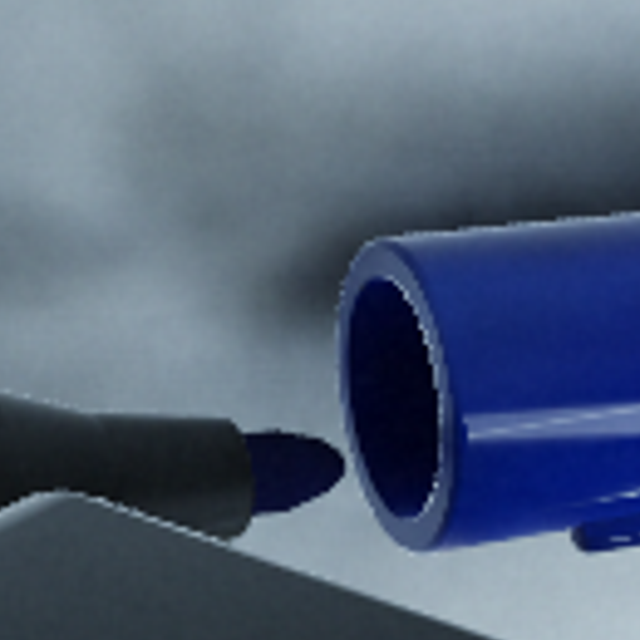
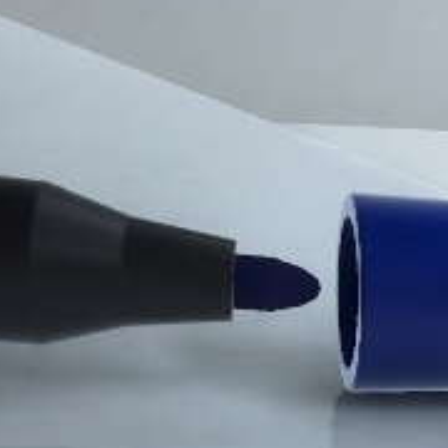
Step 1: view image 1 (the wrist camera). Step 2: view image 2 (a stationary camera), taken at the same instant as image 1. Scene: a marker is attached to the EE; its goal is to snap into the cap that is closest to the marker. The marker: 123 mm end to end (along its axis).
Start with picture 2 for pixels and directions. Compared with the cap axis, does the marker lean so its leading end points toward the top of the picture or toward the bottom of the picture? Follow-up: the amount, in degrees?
3 degrees down
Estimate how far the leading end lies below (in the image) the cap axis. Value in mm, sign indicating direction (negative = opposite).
-0.3
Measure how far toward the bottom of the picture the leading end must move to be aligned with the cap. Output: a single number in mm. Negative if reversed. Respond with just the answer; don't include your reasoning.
0.3
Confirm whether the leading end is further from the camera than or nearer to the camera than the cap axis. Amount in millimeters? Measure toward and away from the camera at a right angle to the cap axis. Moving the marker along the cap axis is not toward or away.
3.8 mm nearer
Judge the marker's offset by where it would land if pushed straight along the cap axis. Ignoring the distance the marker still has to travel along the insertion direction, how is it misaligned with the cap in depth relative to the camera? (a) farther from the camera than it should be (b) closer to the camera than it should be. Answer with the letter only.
b
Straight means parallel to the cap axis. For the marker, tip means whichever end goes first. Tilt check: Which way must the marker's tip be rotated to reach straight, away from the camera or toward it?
The tip must be rotated 4° away from the camera.
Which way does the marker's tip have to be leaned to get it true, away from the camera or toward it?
Away
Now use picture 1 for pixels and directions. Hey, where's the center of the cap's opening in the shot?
(392, 398)
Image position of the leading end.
(344, 463)
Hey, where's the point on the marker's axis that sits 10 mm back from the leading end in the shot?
(178, 483)
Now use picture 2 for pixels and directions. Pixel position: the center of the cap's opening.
(347, 293)
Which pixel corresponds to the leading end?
(321, 288)
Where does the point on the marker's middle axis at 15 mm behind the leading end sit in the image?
(129, 271)
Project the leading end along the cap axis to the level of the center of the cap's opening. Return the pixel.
(353, 289)
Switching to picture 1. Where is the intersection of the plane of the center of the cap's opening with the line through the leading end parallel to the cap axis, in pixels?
(388, 457)
